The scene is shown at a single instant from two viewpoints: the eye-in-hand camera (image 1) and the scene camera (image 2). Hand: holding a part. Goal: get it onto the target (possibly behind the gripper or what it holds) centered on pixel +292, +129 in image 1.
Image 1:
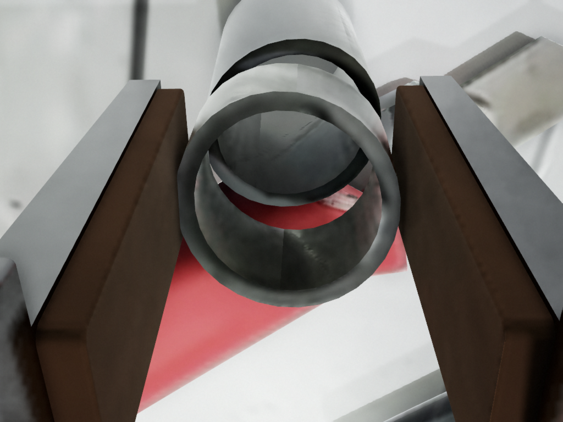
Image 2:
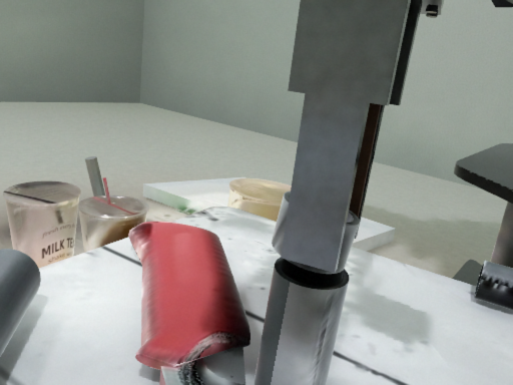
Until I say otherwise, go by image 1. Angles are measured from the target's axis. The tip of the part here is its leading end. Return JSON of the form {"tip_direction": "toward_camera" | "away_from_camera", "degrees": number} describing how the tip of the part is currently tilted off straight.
{"tip_direction": "away_from_camera", "degrees": 8}

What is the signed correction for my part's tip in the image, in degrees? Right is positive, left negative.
-2°

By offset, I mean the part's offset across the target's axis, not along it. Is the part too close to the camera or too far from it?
Too far

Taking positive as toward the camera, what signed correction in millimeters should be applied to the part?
+2 mm

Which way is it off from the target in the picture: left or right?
Left

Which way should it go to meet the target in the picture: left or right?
Right
